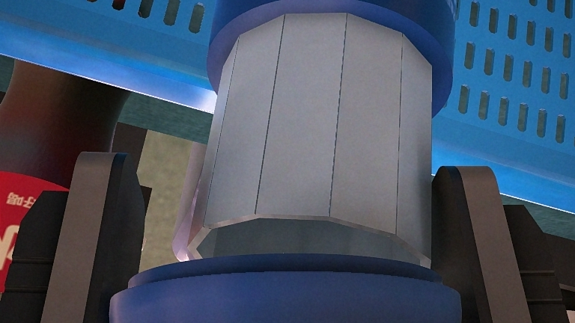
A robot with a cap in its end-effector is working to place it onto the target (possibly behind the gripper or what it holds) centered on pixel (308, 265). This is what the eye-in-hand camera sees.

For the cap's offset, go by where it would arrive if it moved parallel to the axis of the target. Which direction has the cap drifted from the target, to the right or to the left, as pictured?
It has drifted to the left.
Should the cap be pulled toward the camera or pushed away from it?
pushed
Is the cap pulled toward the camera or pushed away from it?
pulled
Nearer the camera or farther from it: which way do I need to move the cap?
Farther from it.
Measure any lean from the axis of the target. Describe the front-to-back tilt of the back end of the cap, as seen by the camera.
Leaning away from the camera
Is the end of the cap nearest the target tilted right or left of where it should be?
left
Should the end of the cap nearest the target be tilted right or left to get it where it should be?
right
